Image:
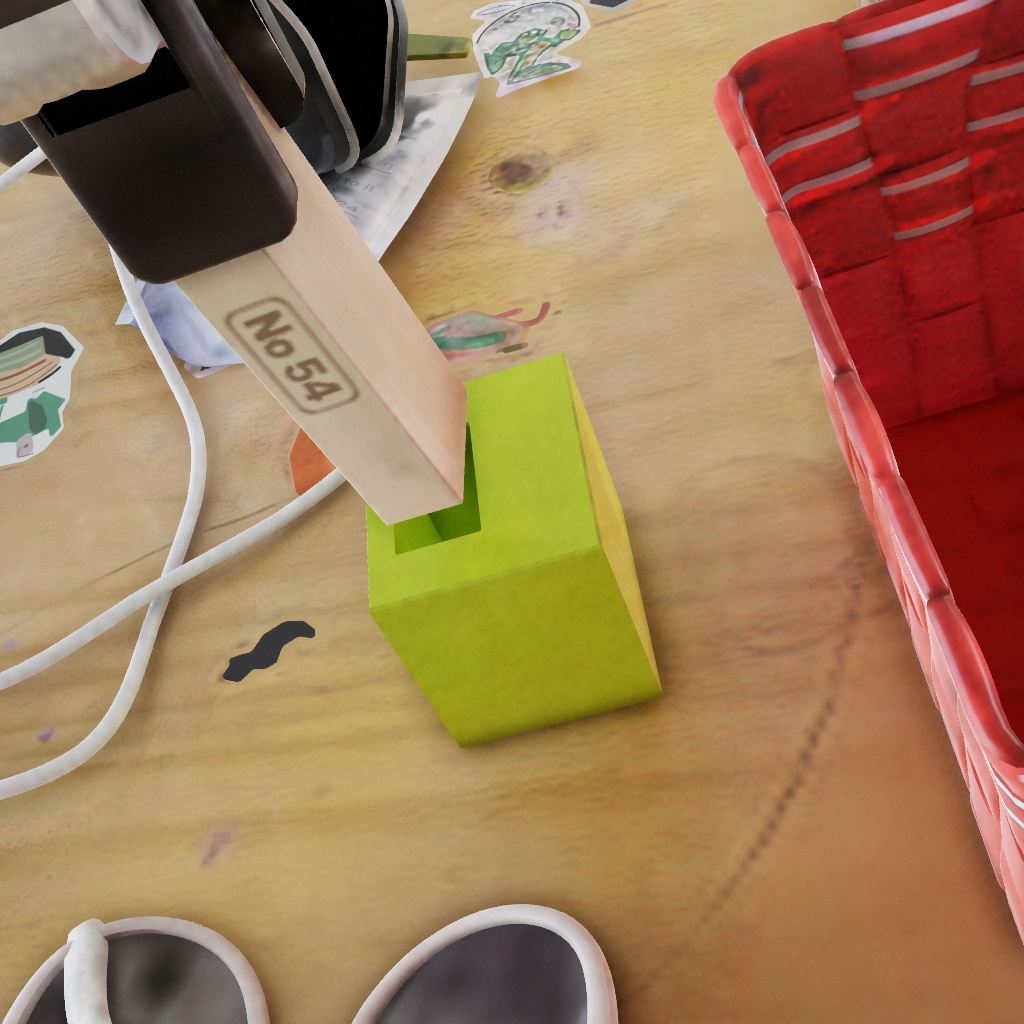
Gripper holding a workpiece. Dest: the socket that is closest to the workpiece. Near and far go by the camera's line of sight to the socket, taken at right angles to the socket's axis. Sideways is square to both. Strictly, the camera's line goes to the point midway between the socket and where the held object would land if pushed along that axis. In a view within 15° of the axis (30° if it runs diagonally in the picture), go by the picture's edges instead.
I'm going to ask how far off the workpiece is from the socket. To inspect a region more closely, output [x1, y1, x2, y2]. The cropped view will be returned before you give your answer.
[40, 50, 640, 650]
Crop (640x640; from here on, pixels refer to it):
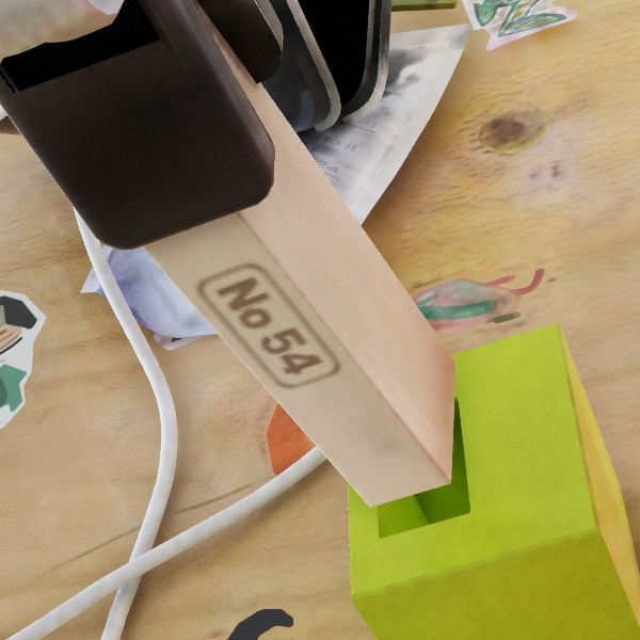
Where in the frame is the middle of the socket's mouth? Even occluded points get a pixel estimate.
[419, 465]
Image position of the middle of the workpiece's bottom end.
[414, 433]
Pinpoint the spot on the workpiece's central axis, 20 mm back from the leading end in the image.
[348, 347]
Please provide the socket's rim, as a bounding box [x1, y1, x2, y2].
[373, 396, 471, 539]
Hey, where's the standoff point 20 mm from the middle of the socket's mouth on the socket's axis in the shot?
[374, 380]
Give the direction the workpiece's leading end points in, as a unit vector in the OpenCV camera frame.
[0.42, 0.57, 0.70]
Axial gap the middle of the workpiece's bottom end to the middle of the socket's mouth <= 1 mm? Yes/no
No
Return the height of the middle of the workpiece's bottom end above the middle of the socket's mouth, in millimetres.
13
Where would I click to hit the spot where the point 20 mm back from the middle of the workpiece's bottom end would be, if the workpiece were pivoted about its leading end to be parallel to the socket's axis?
[365, 340]
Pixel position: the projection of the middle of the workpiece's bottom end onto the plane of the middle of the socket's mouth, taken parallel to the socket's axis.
[442, 485]
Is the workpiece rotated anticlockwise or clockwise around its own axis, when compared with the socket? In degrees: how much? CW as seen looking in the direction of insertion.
7.0° clockwise
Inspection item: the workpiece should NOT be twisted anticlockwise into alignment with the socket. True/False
False
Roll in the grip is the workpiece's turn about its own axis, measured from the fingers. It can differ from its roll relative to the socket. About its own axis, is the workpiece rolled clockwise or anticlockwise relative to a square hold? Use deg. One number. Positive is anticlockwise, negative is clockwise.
-7.1
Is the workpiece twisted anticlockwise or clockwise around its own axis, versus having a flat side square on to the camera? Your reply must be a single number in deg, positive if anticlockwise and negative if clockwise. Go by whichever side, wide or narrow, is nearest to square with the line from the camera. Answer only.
-30.0
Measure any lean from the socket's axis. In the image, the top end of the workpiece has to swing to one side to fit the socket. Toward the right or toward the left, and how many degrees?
Toward the right, 7.8°
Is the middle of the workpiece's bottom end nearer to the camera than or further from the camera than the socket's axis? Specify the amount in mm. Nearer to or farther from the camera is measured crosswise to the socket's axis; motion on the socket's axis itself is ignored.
6 mm nearer
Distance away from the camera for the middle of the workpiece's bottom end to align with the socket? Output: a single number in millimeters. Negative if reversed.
+6
